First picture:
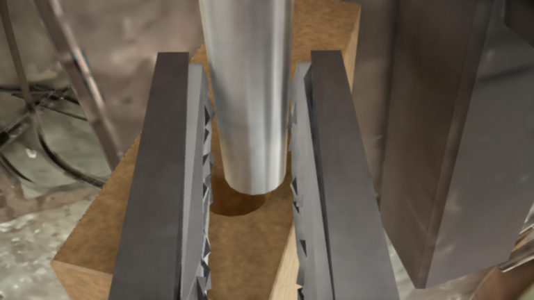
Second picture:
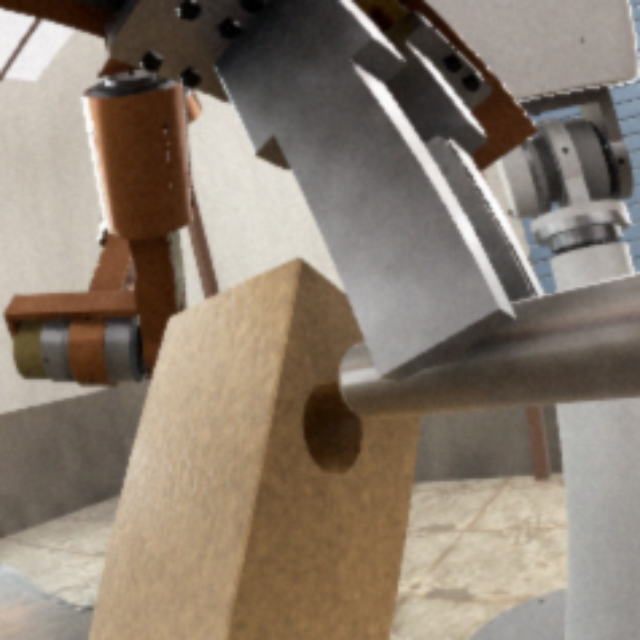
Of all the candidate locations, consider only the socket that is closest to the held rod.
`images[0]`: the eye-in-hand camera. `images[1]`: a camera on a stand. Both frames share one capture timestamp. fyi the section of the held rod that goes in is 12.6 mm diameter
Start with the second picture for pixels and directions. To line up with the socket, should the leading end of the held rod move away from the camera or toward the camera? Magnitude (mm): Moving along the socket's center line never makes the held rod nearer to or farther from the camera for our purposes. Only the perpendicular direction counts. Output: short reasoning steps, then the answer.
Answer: The second picture: leading end at (356, 384), socket at (334, 427)
The first picture: leading end at (255, 177), socket at (234, 187)
Let g be the gap along the axis, d the offset away from the second picture's camera, and s the offset downward in the second picture
s ≈ -6.1 mm
In the second picture it looks 4.1 mm out along the axis: 0.78 g + 0.62 d + 0.03 s = 4.1
In the first picture it looks 4.0 mm across the axis (right is positive): -1.0 d - 0.08 s = 4.0
Solving: g = 8.3 mm, d = -3.5 mm
=> 3.5 mm away
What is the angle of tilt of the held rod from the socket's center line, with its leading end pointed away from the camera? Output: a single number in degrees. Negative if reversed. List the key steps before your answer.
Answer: Leading end at (356, 384)
30 mm back along its center line: (557, 348)
If it were straight, that would be at (558, 348)
The difference has a component of 0.5 px toward the camera
At about 1.82 px/mm, that's 0.5 / 1.82 = 0.3 mm
Its back end leans asin(0.3 / 30) = 1° that way, so its leading end points away from the camera
=> 1
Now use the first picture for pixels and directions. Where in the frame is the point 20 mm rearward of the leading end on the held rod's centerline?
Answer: (251, 90)
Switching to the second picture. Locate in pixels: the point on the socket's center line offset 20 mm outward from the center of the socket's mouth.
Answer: (445, 414)
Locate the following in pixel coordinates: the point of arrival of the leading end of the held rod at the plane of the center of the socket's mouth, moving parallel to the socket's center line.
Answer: (314, 392)
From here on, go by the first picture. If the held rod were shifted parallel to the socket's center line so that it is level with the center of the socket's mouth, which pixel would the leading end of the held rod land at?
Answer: (257, 206)
